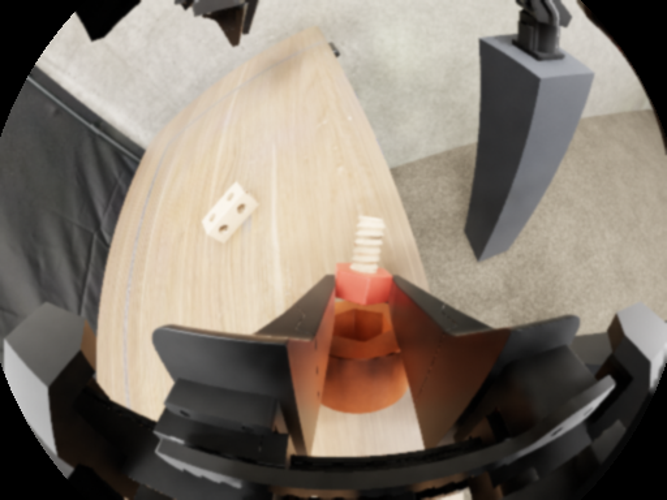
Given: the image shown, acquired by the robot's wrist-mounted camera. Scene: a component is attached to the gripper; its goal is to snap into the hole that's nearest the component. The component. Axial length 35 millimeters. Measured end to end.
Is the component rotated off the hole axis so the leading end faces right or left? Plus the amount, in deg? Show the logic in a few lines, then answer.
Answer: Leading end at x=359, y=294
30 mm back along its center line: x=370, y=229
If it were straight, that would be at x=358, y=228
The difference has a component of 11.8 px right
At about 2.32 px/mm, that's 11.8 / 2.32 = 5.1 mm
Its tail end leans asin(5.1 / 30) = 10° that way, so its leading end points left
Final answer: Left, 10°
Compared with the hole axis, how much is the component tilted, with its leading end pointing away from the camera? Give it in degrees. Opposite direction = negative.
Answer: -4
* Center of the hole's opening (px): x=358, y=323
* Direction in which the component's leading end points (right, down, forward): [-0.14, 0.98, 0.16]
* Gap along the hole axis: 14.8 mm
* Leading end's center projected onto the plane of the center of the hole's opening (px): x=358, y=323
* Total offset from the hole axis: 0.3 mm
